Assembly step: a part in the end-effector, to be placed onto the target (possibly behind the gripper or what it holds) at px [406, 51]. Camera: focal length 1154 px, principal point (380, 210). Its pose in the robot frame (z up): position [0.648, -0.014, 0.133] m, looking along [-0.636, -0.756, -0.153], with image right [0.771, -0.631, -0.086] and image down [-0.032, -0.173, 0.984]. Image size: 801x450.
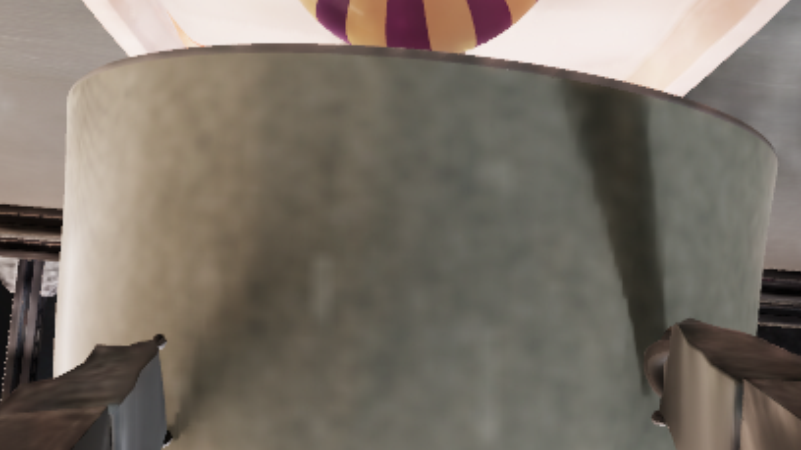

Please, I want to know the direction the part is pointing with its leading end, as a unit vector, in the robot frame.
[0.01, 0.01, -1.00]

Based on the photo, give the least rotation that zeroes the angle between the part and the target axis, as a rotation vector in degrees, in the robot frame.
[0, 0, 0]

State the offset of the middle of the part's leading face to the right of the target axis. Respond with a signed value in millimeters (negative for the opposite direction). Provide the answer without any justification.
3.5

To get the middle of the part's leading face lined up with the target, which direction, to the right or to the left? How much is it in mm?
Left, 3.5 mm

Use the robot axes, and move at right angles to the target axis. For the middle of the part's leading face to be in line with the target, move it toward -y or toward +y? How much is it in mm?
-y, 0.6 mm

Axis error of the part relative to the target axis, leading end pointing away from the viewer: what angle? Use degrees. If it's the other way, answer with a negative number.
-1

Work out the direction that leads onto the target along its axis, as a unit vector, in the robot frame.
[0.00, 0.00, -1.00]
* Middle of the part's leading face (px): (418, 141)
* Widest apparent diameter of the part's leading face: 707 px
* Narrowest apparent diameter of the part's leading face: 151 px
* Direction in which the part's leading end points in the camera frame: [0.09, -0.99, 0.14]
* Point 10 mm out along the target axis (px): (402, 103)
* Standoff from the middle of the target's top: 17.8 mm
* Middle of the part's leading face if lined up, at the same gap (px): (398, 144)
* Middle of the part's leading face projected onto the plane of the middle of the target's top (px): (425, 47)
